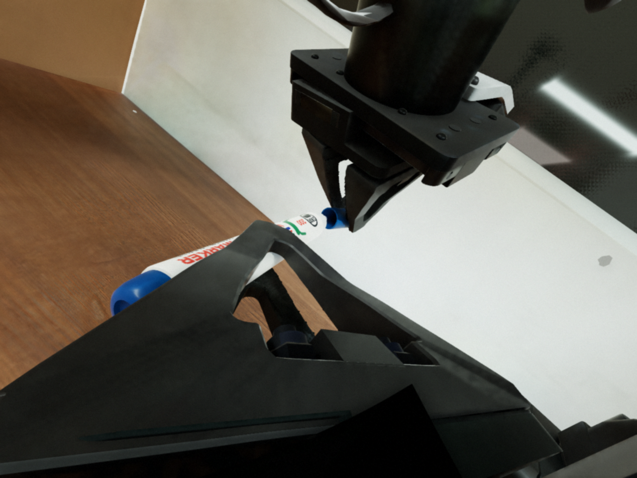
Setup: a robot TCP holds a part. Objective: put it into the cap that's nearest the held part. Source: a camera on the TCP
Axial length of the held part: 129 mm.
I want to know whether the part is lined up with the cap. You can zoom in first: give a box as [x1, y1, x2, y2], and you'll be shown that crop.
[270, 190, 370, 290]
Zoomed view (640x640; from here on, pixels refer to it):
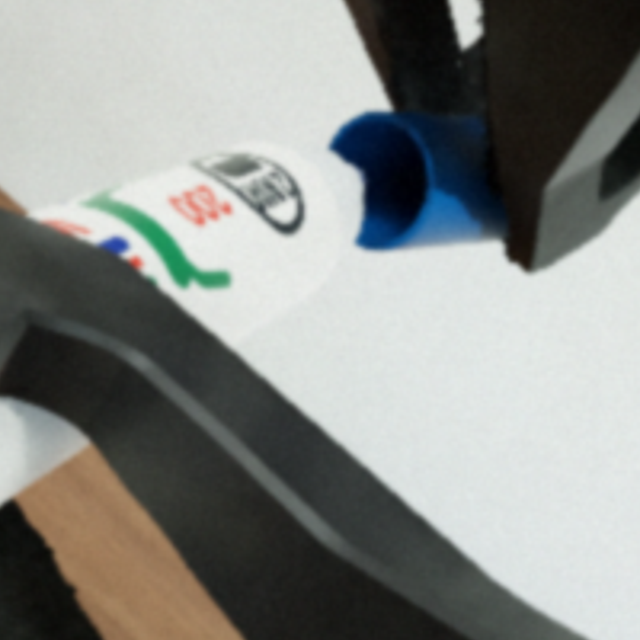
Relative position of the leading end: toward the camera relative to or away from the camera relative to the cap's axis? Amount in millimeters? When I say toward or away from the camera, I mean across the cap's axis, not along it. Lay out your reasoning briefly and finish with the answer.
Leading end at (355, 178), cap at (375, 181)
Gap along the axis ≈ 2.9 mm
Pushed straight in, it lands at (370, 178)
Its miss has a component of 4.8 px away from the camera
Scale that way ≈ 7.53 px/mm
Offset = 4.8 / 7.53 = 0.6 mm
Final answer: 0.6 mm away
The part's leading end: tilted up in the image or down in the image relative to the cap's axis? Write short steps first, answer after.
Leading end at (355, 178)
30 mm back along its center line: (253, 229)
If it were straight, that would be at (169, 179)
The difference has a component of 49.9 px down in the image
At about 10.97 px/mm, that's 49.9 / 10.97 = 4.5 mm
Its tail end leans asin(4.5 / 30) = 9° that way, so its leading end points up in the image
Final answer: up
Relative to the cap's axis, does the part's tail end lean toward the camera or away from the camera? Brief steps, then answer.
Leading end at (355, 178)
30 mm back along its center line: (253, 229)
If it were straight, that would be at (169, 179)
The difference has a component of 71.8 px toward the camera
At about 8.33 px/mm, that's 71.8 / 8.33 = 8.6 mm
Its tail end leans asin(8.6 / 30) = 17° that way, so its leading end points away from the camera
Final answer: toward
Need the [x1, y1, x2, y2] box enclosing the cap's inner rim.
[326, 119, 427, 242]
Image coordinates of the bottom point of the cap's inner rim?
(375, 243)
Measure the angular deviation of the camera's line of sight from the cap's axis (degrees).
34
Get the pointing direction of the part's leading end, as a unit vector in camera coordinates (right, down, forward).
[0.34, -0.23, 0.91]
